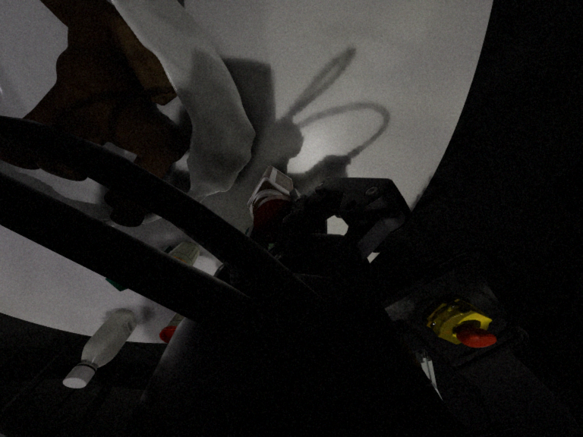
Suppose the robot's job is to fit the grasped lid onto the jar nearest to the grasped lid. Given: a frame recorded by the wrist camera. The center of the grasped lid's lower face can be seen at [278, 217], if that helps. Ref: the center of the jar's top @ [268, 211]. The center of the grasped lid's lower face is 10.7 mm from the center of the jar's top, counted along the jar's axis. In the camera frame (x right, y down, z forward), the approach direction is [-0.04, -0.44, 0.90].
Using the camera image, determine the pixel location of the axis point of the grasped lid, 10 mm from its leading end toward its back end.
[278, 221]

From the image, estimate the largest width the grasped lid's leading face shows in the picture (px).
46

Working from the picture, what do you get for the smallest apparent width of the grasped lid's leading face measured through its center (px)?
43

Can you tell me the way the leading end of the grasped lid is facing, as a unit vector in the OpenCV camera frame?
[-0.05, -0.38, 0.92]

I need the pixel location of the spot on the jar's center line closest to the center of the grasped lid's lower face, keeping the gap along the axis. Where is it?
[267, 216]

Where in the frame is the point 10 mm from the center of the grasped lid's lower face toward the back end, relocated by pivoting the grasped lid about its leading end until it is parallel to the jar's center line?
[277, 221]

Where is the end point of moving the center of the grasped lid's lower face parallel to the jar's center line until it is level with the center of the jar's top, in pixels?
[278, 212]

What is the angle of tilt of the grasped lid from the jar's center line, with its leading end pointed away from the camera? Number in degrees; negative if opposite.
4

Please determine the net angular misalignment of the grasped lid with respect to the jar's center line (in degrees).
4

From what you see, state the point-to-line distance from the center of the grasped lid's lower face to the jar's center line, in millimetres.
10
